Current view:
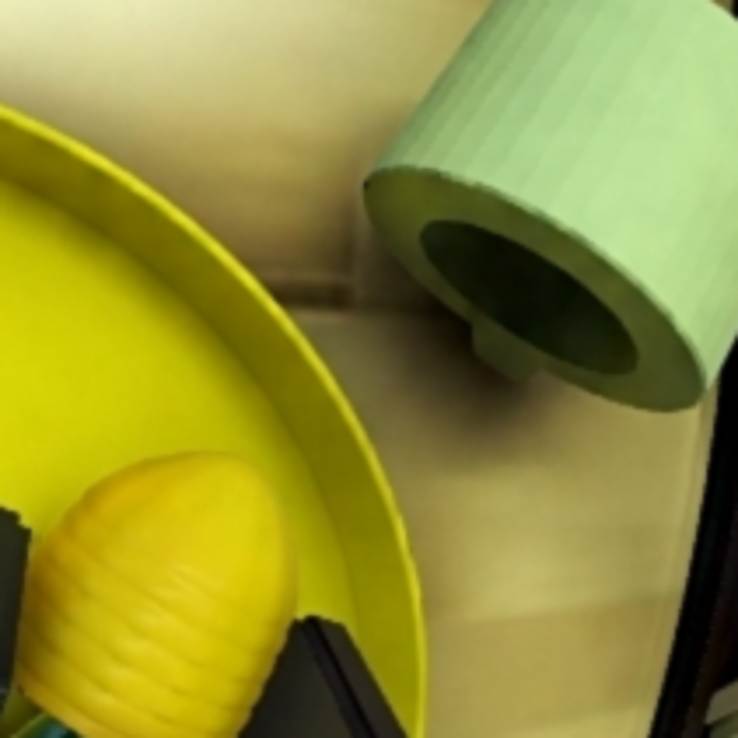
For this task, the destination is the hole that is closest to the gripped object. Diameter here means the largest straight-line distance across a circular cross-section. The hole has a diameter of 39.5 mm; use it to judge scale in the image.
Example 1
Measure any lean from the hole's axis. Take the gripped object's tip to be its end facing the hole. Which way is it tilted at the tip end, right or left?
left

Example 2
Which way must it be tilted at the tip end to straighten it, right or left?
right

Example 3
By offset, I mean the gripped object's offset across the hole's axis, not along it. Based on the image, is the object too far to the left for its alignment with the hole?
Yes

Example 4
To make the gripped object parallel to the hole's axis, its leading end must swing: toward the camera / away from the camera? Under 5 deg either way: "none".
none

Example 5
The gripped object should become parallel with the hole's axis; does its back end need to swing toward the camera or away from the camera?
Away
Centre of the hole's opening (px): [526, 301]
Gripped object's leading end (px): [248, 461]
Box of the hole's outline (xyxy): [419, 220, 638, 375]
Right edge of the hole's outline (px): [628, 373]
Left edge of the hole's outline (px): [420, 230]
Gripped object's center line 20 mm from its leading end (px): [176, 576]
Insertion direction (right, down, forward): [0.57, -0.82, 0.06]
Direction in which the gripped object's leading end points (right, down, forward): [0.53, -0.84, 0.12]
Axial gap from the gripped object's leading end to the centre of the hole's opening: 0.0438 m
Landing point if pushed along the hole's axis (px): [412, 222]
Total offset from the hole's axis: 0.0213 m
